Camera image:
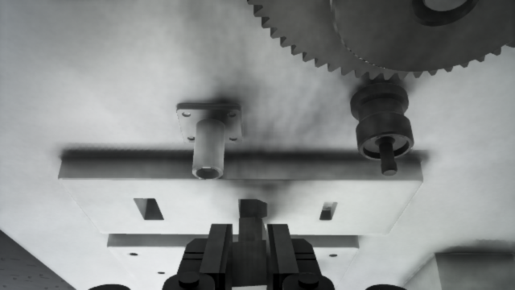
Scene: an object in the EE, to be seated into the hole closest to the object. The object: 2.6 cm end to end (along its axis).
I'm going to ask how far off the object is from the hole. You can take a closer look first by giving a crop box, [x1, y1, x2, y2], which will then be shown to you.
[170, 130, 330, 290]
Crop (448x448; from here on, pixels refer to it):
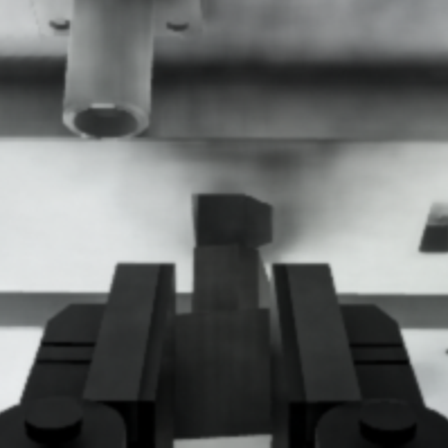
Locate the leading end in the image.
[235, 273]
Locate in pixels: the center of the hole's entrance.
[233, 225]
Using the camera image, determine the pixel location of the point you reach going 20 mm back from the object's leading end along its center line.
[234, 420]
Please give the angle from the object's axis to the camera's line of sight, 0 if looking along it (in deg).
64 deg
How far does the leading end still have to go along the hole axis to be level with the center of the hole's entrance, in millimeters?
3.1 mm
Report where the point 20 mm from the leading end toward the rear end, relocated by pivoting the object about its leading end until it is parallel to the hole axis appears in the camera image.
[234, 424]
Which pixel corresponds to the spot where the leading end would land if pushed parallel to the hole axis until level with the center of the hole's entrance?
[236, 251]
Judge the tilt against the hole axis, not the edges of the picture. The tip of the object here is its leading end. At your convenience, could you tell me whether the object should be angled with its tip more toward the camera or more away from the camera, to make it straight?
Toward
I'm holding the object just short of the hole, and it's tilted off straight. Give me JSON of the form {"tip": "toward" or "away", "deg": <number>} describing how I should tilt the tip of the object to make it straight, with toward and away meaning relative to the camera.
{"tip": "toward", "deg": 5}
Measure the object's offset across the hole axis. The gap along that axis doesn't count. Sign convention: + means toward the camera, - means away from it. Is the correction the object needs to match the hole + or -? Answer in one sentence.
The correction is +.
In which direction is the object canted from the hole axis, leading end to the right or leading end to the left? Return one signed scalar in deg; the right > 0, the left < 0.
0
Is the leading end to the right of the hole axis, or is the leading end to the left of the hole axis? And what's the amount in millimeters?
Right, 0.4 mm
